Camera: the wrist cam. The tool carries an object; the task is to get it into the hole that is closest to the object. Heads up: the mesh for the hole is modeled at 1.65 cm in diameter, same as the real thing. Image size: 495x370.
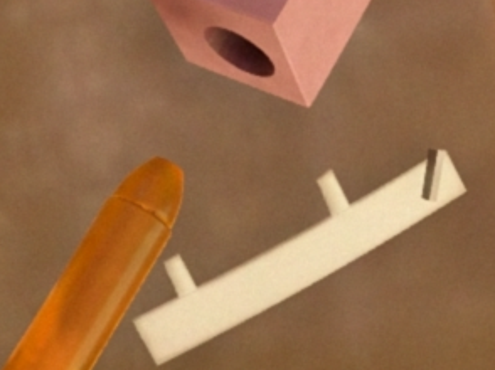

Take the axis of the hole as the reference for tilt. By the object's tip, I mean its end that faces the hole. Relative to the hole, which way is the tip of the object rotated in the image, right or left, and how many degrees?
Left, 3 degrees

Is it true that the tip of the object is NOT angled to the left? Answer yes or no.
no

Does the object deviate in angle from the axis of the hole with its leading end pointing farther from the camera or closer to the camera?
farther

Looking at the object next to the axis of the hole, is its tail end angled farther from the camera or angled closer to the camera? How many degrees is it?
4° closer

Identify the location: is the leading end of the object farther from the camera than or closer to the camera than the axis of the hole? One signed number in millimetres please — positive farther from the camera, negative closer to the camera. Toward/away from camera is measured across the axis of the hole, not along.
0

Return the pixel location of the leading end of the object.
[168, 165]

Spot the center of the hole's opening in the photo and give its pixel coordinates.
[238, 52]

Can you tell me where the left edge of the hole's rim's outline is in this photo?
[203, 30]

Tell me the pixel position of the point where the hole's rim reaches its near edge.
[247, 39]

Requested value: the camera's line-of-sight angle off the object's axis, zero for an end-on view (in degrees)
74

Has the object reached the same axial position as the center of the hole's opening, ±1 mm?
no

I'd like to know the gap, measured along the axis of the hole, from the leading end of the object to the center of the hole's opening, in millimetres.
27

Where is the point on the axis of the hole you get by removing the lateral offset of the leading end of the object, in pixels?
[166, 164]

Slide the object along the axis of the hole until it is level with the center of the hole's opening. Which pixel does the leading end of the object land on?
[240, 52]
